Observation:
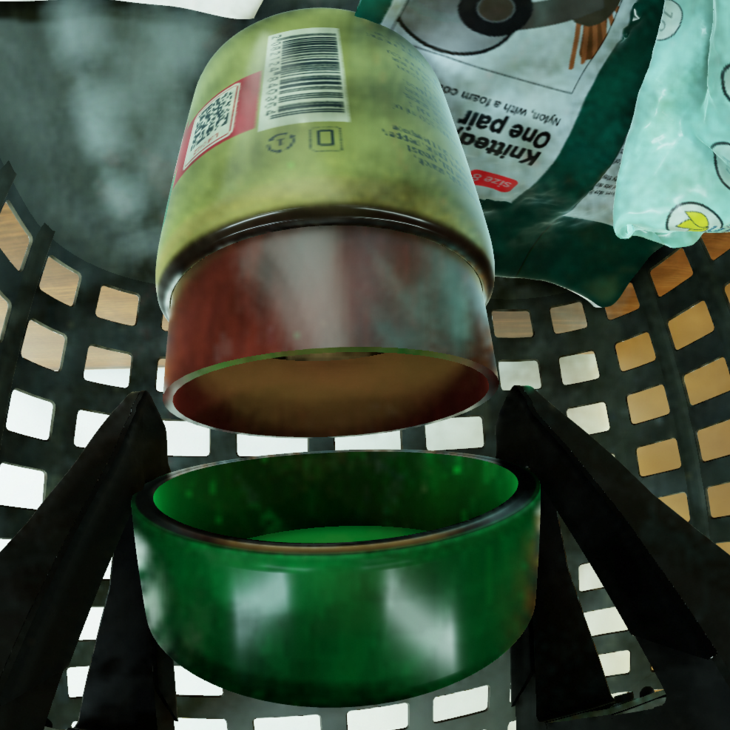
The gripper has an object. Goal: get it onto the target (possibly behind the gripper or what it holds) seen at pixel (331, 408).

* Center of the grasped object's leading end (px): [335, 480]
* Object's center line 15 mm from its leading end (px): [338, 563]
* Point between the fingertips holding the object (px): [332, 416]
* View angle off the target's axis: 76°
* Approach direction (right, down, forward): [-0.05, -0.93, 0.35]
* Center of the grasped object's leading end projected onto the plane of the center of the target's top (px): [331, 404]
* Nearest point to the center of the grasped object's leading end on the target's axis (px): [335, 482]
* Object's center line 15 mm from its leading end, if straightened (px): [340, 569]
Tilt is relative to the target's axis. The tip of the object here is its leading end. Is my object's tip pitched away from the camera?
No.
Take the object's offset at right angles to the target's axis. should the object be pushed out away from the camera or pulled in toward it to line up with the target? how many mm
pushed out away from the camera, 2 mm
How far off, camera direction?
2 mm too close to the camera.
